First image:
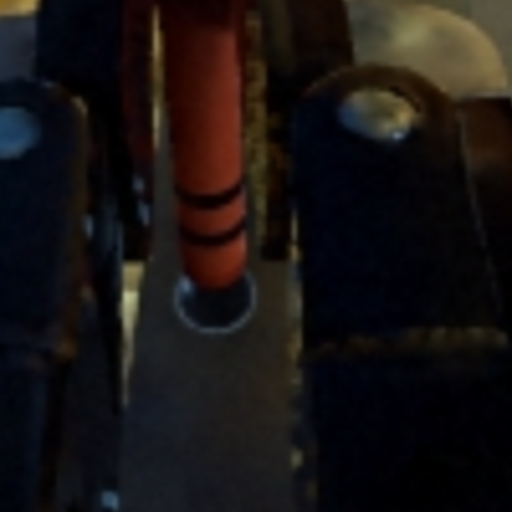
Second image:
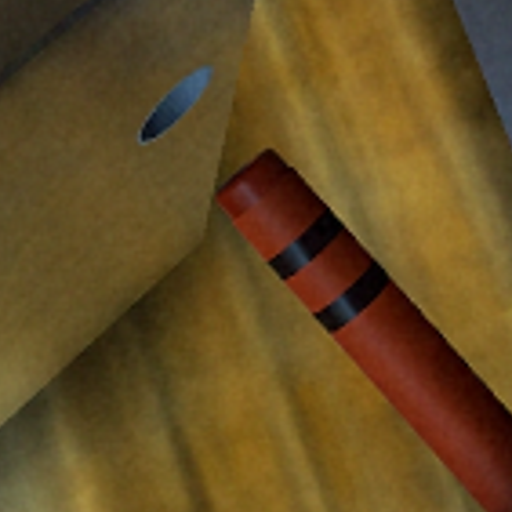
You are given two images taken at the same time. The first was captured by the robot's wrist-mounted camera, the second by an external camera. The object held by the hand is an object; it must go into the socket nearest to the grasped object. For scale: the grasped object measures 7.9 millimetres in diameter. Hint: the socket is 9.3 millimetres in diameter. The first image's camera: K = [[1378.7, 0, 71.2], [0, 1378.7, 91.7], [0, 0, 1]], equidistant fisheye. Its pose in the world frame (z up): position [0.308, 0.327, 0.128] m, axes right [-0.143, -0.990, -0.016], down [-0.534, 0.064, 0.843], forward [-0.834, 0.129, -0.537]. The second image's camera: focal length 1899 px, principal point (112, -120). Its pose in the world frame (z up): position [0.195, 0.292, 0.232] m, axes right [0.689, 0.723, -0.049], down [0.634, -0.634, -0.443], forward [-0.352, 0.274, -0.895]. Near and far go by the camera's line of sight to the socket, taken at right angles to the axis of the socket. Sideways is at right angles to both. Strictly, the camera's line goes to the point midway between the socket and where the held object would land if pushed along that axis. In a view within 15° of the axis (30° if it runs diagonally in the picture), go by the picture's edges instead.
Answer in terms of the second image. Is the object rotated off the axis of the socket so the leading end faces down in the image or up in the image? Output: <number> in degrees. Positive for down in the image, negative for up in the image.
-4.7
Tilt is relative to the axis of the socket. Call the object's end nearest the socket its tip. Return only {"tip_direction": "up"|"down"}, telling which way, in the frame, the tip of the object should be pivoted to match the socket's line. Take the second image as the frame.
{"tip_direction": "down"}
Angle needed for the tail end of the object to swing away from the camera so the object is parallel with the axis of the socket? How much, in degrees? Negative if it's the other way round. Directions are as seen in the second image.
-14.8
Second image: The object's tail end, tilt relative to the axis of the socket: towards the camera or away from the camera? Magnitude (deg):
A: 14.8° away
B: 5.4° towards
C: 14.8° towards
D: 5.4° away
A
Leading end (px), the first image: (213, 266)
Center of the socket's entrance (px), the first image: (215, 295)
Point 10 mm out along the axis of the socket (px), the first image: (211, 262)
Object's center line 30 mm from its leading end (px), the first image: (201, 81)
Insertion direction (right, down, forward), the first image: [0.14, 0.53, 0.83]
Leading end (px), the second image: (240, 170)
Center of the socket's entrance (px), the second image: (175, 105)
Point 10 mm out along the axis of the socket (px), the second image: (248, 176)
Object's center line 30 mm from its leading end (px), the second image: (454, 412)
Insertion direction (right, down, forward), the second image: [-0.69, -0.63, 0.35]
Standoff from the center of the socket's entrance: 9.1 mm
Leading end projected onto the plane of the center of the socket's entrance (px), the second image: (173, 105)
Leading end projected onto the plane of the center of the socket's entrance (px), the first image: (216, 297)
